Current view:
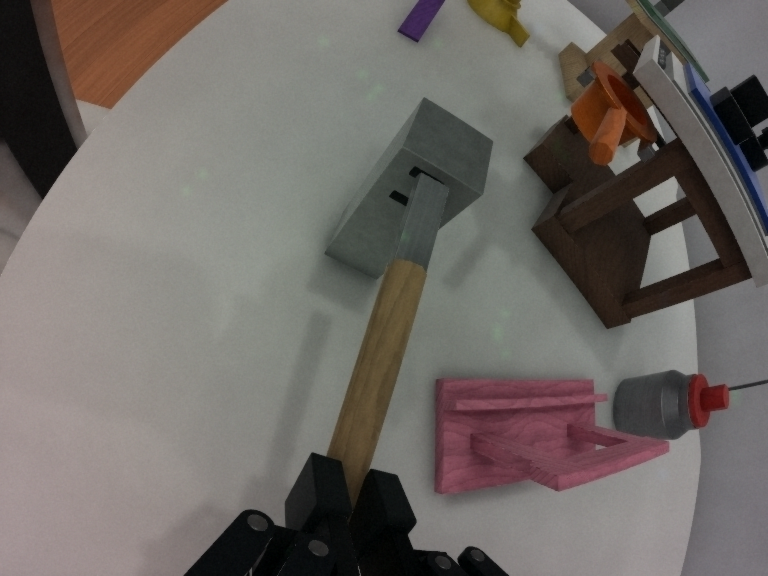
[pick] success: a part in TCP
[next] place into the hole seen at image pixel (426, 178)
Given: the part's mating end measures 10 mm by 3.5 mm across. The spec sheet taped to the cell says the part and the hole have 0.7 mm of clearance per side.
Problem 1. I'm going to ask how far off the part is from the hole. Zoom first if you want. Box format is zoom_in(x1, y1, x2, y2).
zoom_in(320, 140, 530, 350)
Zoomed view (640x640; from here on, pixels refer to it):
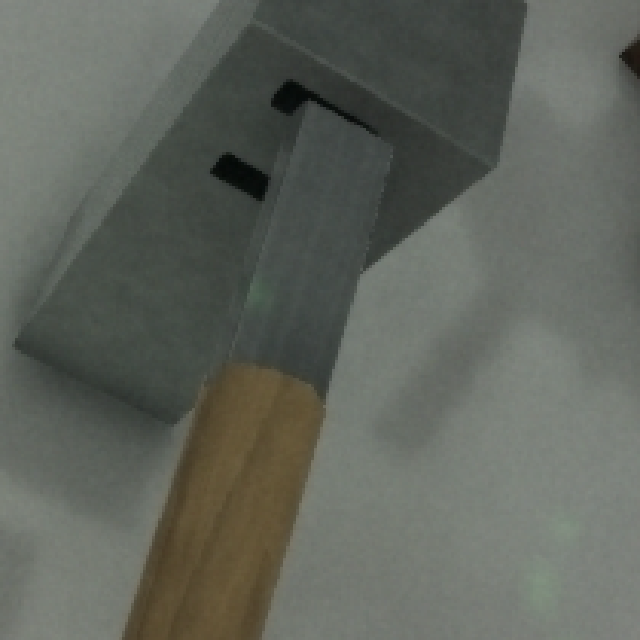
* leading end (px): (343, 128)
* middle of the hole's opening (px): (324, 118)
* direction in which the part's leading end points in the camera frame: [0.29, -0.91, 0.29]
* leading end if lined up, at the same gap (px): (308, 165)
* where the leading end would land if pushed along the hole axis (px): (359, 80)

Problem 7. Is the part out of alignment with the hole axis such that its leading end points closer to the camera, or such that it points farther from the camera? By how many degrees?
closer, 8°

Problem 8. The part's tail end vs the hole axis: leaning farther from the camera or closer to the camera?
farther

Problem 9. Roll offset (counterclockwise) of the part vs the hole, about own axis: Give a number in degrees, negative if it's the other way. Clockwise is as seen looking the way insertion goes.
-3

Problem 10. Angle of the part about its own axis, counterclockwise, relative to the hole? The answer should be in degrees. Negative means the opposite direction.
-3

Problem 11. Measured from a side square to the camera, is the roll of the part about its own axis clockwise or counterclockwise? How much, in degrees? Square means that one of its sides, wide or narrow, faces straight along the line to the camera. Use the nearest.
clockwise, 22°

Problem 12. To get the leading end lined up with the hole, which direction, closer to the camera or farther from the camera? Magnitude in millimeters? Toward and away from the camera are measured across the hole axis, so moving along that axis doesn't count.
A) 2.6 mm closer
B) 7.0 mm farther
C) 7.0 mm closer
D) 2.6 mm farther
B

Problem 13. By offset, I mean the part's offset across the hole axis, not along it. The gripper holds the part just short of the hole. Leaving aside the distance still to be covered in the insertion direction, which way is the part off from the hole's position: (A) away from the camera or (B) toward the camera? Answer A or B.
B

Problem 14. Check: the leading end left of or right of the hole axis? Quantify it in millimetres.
right, 2.2 mm

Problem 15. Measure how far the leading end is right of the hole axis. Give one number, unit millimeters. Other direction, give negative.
2.2
